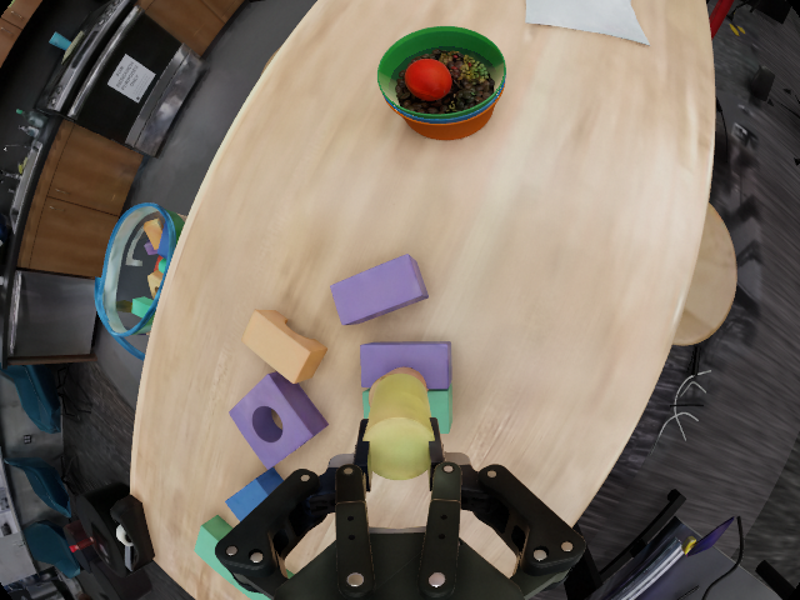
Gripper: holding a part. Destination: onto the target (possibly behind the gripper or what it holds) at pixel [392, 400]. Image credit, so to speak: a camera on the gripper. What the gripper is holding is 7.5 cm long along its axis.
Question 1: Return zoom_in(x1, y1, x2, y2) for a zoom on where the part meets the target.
zoom_in(310, 320, 470, 480)
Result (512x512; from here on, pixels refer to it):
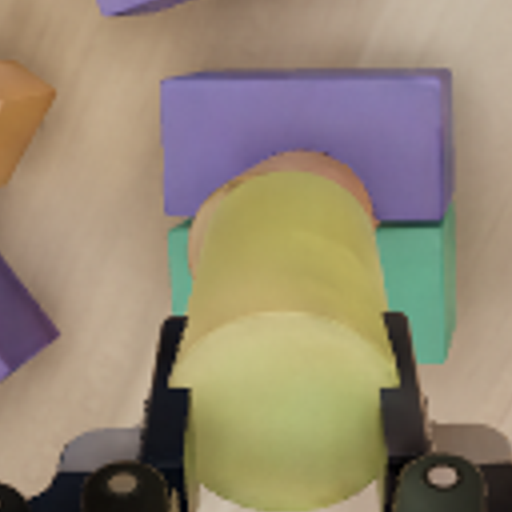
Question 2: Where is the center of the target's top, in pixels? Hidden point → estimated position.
x=265, y=258
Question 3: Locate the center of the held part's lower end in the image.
x=289, y=250
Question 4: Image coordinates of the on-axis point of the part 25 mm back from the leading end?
x=288, y=296
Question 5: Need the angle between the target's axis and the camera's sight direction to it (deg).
20
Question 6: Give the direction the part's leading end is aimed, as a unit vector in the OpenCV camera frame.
[0.01, -0.09, 1.00]
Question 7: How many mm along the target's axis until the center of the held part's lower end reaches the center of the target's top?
Can't tell exactly at this size: roughly 0 to 16 mm. A closer look would help.
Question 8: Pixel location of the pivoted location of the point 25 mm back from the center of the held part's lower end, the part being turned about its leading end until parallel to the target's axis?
x=261, y=279
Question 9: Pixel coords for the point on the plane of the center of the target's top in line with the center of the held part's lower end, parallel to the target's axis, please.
x=296, y=243
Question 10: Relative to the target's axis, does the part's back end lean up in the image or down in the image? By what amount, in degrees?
8° down
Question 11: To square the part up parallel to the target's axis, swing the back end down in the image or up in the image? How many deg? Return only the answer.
8° up
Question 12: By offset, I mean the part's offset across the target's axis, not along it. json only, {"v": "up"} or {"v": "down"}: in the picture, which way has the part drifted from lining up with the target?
{"v": "up"}
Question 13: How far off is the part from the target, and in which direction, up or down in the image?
4 mm up
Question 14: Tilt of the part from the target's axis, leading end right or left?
left
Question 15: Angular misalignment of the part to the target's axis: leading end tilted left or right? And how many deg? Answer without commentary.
12° left
